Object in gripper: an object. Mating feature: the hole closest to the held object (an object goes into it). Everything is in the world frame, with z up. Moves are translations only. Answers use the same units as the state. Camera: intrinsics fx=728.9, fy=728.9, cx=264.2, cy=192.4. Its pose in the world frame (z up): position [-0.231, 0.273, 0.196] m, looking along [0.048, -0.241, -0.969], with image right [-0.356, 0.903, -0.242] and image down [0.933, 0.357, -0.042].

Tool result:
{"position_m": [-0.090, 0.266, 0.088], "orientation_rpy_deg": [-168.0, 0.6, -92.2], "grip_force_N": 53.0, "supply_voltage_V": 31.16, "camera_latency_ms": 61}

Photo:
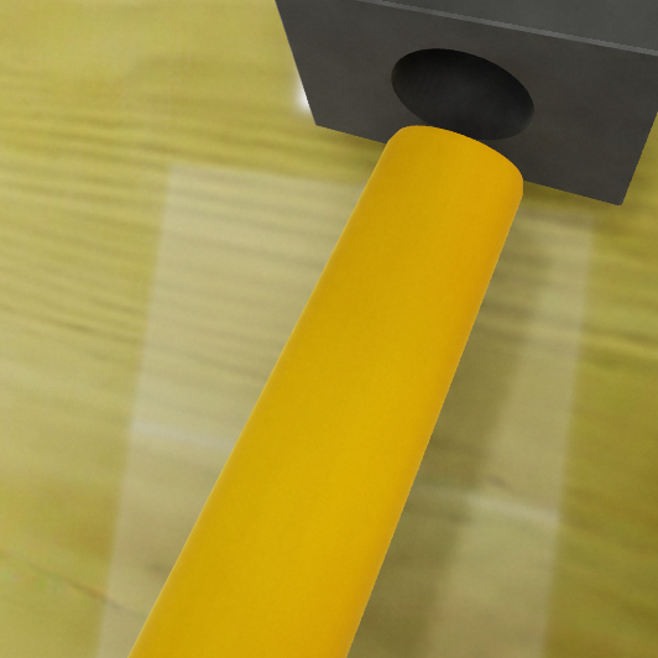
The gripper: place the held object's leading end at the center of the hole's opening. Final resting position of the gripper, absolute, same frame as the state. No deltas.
[-0.101, 0.262, 0.078]
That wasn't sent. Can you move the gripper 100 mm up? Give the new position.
[-0.090, 0.266, 0.188]
